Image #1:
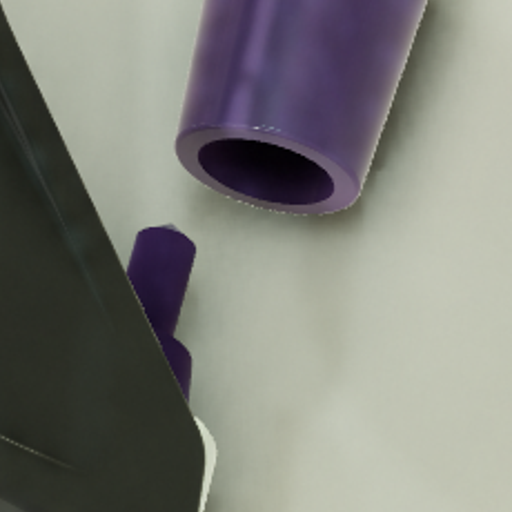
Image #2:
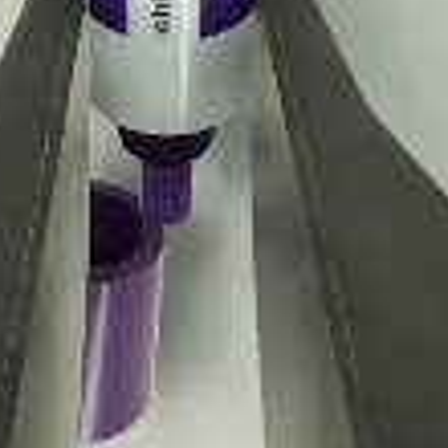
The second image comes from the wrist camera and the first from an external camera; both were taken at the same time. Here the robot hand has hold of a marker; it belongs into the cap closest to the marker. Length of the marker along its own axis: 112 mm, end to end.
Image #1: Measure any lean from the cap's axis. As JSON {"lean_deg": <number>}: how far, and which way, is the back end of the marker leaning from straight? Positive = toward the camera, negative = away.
{"lean_deg": 8}
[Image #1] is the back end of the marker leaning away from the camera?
no
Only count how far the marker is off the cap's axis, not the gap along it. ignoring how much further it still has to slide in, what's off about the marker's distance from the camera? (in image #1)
it's too far
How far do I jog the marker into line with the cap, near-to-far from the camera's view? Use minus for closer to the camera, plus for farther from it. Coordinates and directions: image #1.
-5 mm
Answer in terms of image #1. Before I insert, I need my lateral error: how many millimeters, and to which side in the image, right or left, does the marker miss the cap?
6 mm, left
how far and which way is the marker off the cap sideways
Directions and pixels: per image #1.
6 mm left
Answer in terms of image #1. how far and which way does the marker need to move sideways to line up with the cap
6 mm right
